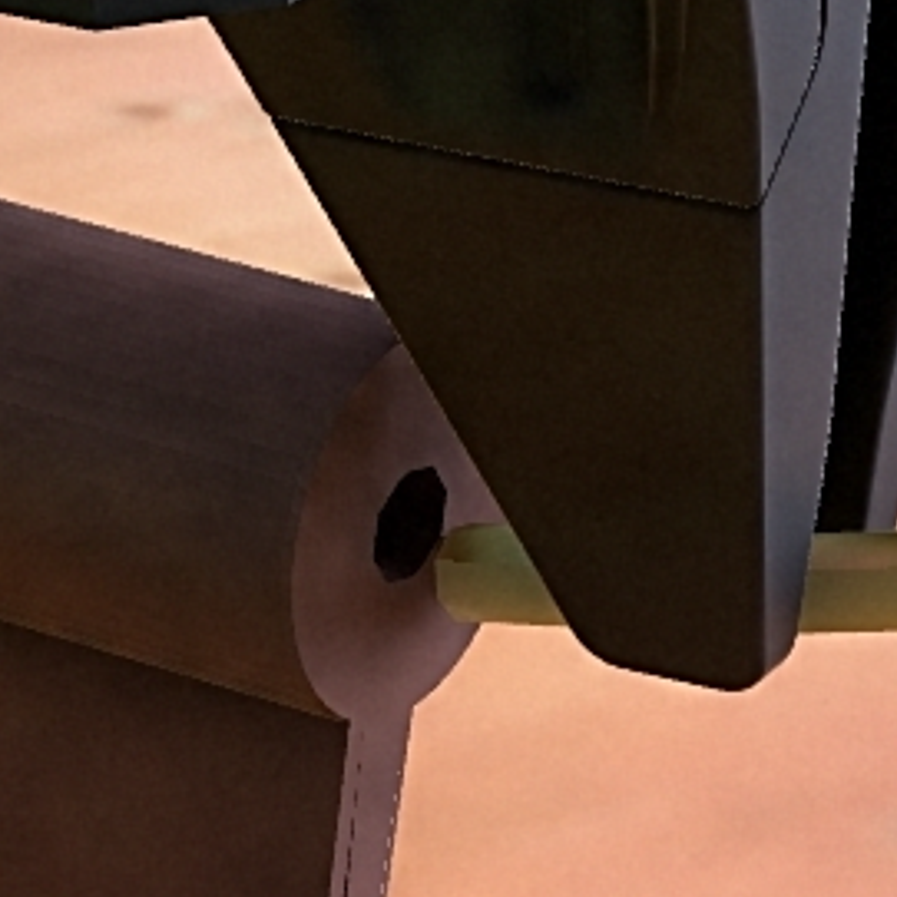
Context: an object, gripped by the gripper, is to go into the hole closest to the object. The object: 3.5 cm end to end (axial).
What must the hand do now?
Swing the object's back end 13° toward the bottom of the picture and 4° further from the camera, pivoting on its leading end. Move the object 2 mm toward the top of the picture and 4 mm nearer to the camera. Then push it straight in.
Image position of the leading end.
(460, 572)
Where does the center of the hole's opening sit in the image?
(410, 524)
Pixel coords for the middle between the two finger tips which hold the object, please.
(717, 628)
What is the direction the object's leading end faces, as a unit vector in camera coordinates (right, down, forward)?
[-0.82, -0.02, 0.58]
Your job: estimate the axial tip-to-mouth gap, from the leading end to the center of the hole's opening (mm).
2
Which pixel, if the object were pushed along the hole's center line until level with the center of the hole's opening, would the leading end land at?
(434, 565)
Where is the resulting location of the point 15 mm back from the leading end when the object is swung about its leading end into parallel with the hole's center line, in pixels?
(695, 640)
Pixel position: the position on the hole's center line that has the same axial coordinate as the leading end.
(436, 532)
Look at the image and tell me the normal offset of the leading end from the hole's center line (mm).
4
